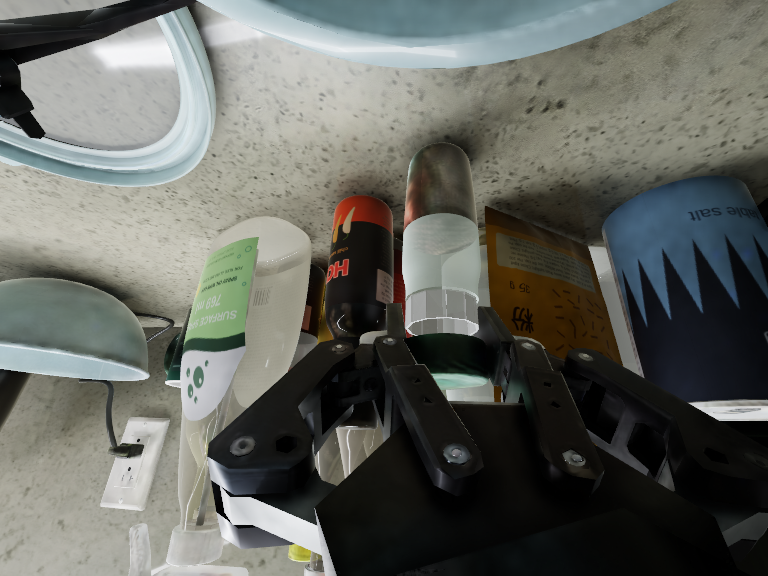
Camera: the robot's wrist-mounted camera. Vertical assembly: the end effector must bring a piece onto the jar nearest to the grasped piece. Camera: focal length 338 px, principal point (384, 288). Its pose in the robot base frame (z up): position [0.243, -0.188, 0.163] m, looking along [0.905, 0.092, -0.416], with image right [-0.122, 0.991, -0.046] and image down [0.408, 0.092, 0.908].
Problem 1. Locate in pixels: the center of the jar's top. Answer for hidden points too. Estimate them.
(442, 329)

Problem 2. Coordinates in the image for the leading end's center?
(440, 345)

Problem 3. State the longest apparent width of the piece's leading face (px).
88 px

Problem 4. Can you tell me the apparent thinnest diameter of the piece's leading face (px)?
25 px

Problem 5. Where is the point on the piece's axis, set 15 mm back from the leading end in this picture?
(442, 377)

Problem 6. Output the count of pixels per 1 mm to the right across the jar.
2.0

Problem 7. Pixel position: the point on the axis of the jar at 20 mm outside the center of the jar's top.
(443, 370)

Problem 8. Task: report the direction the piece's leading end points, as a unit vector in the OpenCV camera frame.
[0.02, -0.90, 0.43]

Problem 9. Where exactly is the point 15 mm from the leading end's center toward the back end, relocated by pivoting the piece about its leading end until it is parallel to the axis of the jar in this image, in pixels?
(441, 377)

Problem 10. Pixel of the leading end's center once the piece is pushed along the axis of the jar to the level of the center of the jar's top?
(440, 327)

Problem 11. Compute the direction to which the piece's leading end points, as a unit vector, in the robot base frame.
[0.02, -0.02, -1.00]

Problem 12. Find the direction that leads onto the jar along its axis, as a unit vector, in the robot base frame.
[0.00, 0.00, -1.00]

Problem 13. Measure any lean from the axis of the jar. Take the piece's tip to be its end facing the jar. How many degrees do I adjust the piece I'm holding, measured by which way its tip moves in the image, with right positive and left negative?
2°

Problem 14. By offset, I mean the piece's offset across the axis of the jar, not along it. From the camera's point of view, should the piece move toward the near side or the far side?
Toward the far side.

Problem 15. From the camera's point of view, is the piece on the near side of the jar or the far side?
The near side.

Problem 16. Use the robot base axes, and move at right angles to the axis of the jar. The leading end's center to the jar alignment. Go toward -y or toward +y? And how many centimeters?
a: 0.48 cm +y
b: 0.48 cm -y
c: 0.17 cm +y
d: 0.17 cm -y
c

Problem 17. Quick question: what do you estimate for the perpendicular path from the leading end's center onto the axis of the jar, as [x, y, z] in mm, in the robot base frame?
[2.9, 1.7, 0.0]
